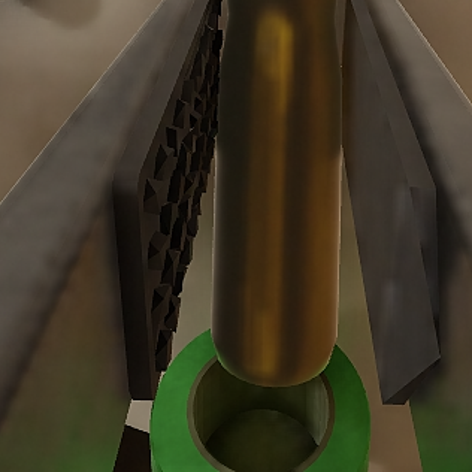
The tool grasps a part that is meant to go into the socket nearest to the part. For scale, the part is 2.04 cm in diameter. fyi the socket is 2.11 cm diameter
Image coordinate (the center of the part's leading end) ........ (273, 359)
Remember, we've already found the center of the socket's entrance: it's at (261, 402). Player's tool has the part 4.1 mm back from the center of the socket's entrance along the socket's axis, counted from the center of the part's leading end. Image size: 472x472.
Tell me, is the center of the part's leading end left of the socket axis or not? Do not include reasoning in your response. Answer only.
No

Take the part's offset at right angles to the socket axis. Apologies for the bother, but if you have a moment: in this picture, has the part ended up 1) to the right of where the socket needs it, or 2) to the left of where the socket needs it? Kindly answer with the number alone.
1

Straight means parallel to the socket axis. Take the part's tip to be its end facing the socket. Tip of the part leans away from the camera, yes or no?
No

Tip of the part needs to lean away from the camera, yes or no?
Yes

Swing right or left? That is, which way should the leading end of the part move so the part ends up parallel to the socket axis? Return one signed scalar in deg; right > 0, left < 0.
+1

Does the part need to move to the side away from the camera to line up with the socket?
No

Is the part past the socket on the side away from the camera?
Yes
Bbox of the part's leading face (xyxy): [219, 328, 326, 397]
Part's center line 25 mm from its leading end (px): (276, 201)
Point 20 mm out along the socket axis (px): (261, 295)
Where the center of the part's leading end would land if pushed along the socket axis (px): (272, 379)
